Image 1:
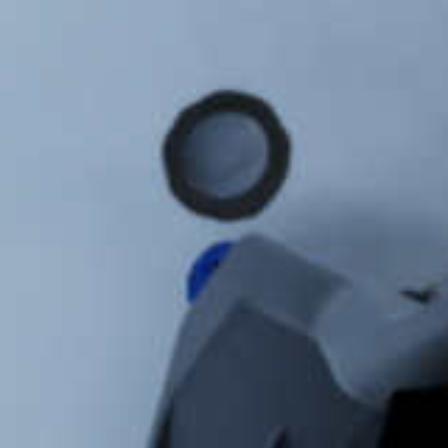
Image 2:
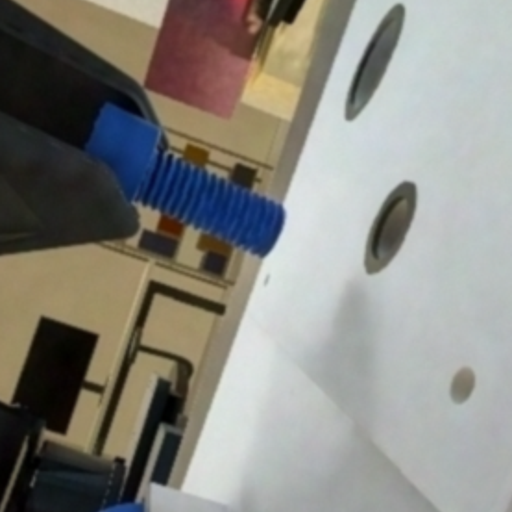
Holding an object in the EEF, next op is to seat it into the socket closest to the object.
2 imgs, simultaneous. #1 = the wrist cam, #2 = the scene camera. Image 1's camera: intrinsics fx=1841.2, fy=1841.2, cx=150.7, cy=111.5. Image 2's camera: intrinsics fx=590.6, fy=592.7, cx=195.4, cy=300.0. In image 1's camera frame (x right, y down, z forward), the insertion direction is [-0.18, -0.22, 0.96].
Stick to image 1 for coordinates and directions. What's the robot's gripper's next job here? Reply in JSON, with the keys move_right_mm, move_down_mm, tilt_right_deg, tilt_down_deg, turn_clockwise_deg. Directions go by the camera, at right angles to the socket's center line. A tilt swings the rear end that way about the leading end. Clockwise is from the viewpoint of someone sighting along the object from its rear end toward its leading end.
{"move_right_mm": 2.6, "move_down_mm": -8.5, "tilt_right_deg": -2, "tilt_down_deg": 7, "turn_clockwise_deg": 0}
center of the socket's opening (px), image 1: x=226, y=157
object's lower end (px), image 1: x=228, y=284
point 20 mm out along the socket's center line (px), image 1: x=277, y=213
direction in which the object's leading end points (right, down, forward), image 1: [-0.22, -0.09, 0.97]
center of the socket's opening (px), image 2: x=388, y=227
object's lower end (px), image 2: x=273, y=232
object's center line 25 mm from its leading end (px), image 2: x=109, y=158
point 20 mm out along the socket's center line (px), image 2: x=247, y=176
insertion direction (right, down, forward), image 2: [0.94, 0.32, 0.11]
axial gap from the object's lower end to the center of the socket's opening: 13.0 mm
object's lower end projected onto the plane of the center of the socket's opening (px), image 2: x=356, y=262
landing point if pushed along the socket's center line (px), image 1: x=199, y=243
